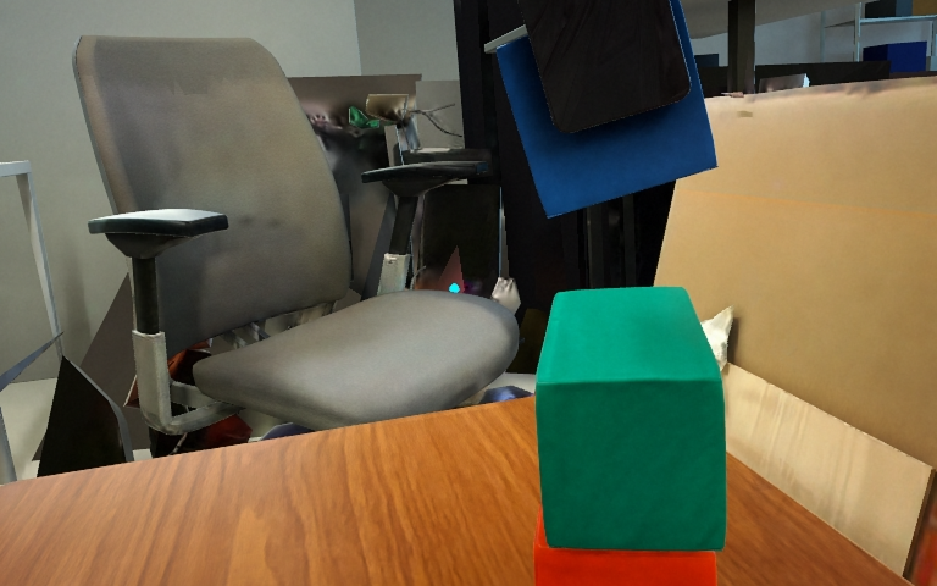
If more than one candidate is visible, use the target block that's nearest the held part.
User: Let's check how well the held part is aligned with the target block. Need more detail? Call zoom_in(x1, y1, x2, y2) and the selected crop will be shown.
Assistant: zoom_in(467, 70, 937, 540)
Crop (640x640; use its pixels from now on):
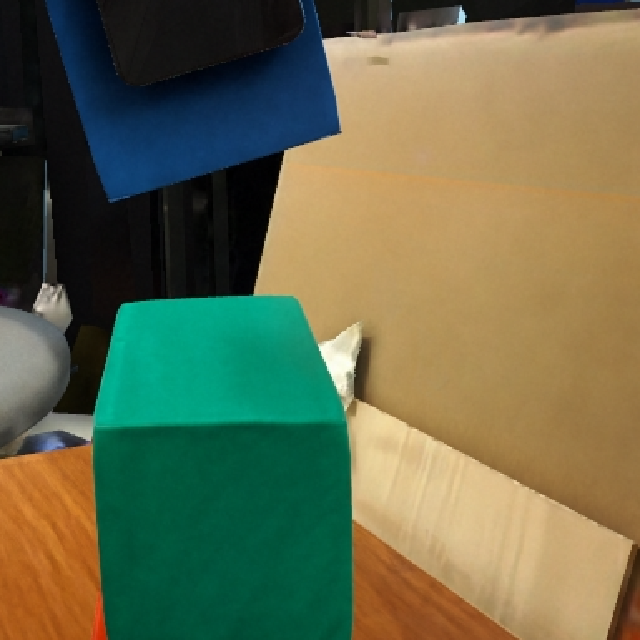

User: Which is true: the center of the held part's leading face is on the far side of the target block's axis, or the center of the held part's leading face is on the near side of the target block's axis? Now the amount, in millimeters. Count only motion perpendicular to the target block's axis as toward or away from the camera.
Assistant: Far side, 1 mm

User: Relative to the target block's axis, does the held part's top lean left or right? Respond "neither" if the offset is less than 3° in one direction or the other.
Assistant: Left

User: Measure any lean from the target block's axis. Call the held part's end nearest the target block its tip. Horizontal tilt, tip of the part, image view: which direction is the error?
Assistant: Right

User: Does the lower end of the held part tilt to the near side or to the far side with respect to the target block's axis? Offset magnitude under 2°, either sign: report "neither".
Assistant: Far side
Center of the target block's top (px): (211, 345)
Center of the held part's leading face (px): (216, 148)
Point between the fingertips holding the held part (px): (208, 53)
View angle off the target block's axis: 74°
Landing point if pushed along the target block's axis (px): (223, 342)
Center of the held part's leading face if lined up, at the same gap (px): (204, 149)
